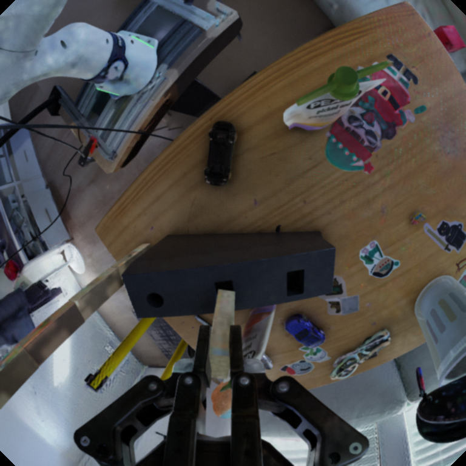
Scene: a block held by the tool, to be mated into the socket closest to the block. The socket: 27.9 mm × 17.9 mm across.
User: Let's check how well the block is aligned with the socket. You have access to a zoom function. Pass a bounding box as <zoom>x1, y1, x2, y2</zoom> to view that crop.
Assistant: <zoom>140, 250, 280, 390</zoom>
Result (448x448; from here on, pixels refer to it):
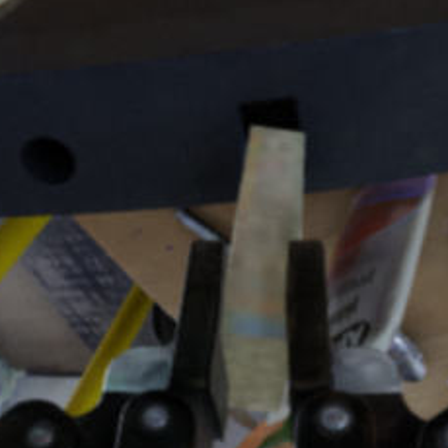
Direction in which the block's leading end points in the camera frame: [0.03, -0.29, 0.96]
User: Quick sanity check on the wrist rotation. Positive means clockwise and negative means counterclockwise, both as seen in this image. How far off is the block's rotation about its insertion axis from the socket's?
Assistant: 15°
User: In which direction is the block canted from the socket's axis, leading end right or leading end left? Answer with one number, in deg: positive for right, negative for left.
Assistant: 5
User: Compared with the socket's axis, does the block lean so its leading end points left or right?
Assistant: Right
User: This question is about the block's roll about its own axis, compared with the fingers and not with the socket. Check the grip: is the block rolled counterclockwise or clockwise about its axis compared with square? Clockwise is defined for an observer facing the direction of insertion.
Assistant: Clockwise
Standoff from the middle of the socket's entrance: 12.6 mm
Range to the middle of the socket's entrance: 21.1 cm
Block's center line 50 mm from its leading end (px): (257, 288)
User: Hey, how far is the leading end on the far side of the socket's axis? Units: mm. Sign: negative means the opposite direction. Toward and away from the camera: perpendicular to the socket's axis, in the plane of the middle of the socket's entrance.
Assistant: 0.1
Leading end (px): (271, 164)
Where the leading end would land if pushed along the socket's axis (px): (270, 141)
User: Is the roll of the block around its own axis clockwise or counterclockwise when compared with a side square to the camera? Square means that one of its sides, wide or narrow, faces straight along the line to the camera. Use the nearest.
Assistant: Clockwise
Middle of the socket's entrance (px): (270, 140)
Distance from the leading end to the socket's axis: 0.1 mm
